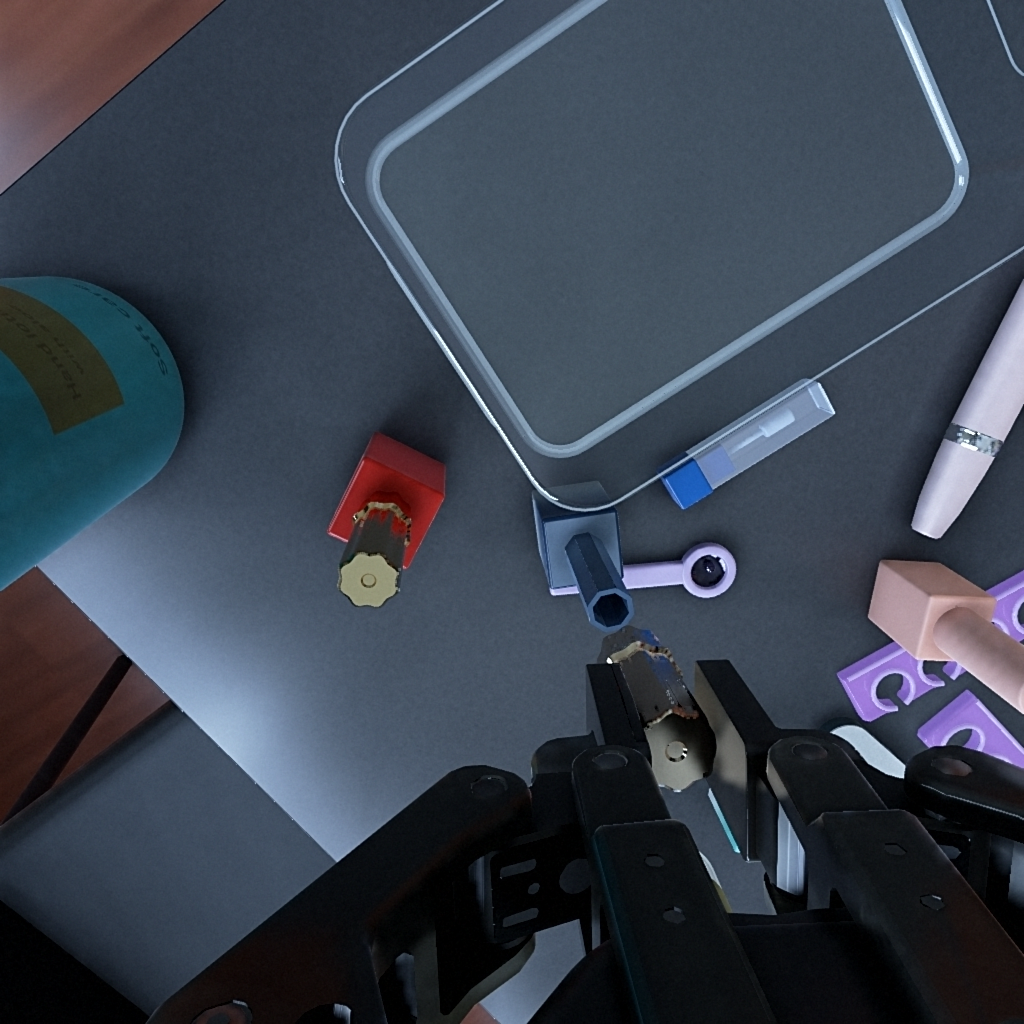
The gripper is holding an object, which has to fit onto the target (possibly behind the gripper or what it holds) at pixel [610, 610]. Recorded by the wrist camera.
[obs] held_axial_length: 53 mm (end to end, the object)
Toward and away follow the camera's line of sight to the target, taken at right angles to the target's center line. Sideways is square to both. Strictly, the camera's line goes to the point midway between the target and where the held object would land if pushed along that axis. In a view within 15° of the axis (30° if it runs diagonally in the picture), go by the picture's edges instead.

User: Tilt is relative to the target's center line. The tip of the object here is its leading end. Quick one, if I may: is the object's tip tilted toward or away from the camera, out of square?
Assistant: Away
